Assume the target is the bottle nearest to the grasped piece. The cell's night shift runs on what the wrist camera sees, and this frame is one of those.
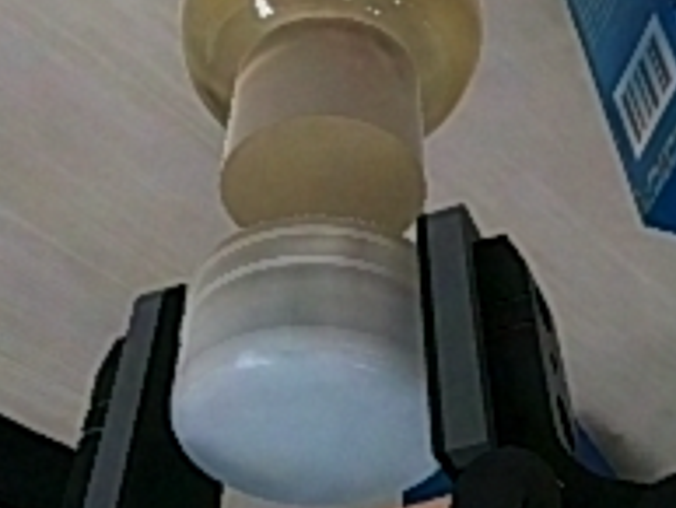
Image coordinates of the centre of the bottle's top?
(322, 191)
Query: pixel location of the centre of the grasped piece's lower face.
(322, 307)
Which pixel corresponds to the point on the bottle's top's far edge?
(319, 258)
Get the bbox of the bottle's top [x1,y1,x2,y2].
[219, 115, 426, 258]
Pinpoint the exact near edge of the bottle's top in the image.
(326, 114)
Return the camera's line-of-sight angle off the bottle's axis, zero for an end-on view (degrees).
48°
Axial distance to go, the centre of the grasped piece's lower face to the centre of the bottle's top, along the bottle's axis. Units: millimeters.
21.3 mm
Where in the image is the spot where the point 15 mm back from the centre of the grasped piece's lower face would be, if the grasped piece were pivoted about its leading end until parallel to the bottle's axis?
(317, 399)
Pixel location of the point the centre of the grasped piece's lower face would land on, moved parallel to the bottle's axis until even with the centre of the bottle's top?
(326, 200)
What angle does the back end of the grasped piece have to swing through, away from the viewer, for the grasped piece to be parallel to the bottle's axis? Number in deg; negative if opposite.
1
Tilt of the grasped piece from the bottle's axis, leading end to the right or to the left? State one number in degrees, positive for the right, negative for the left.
1
